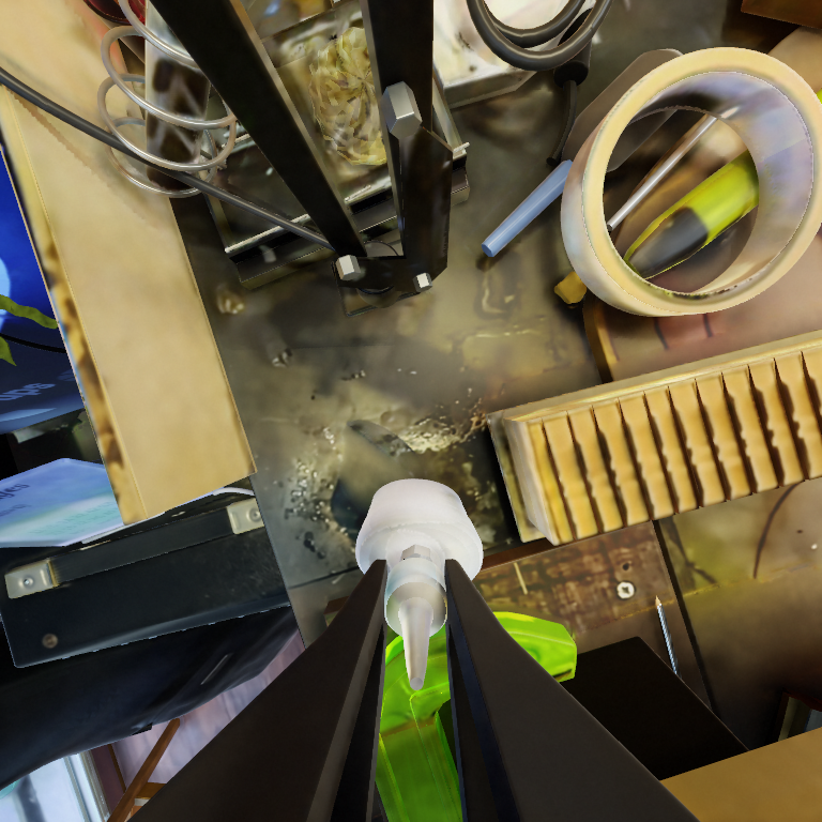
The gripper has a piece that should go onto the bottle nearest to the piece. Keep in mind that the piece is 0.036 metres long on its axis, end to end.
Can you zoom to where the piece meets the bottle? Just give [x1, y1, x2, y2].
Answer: [330, 480, 560, 710]
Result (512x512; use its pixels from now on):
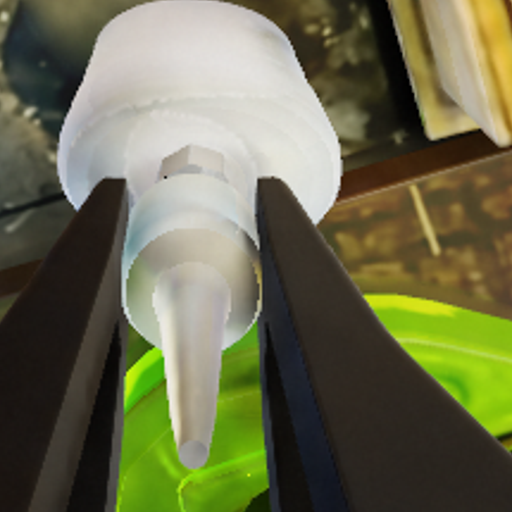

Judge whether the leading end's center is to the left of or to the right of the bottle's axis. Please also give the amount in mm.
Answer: 0.5 mm left

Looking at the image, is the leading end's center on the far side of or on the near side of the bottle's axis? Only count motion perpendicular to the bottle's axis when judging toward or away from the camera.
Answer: near side

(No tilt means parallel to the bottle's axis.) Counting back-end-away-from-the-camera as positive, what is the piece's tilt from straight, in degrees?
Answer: 2 degrees

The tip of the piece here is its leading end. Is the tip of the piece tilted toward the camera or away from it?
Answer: toward

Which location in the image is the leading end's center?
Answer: x=191, y=240

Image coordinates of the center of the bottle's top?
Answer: x=195, y=208

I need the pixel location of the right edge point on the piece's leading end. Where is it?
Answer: x=259, y=240

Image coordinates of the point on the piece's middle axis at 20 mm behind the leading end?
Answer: x=192, y=340

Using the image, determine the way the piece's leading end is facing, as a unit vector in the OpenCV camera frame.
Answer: [0.01, -0.05, 1.00]

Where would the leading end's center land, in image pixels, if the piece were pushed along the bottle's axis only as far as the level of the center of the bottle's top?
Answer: x=192, y=188

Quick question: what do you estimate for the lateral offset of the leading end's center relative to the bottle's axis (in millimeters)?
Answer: 2.7

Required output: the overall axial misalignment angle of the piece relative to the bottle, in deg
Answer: 2
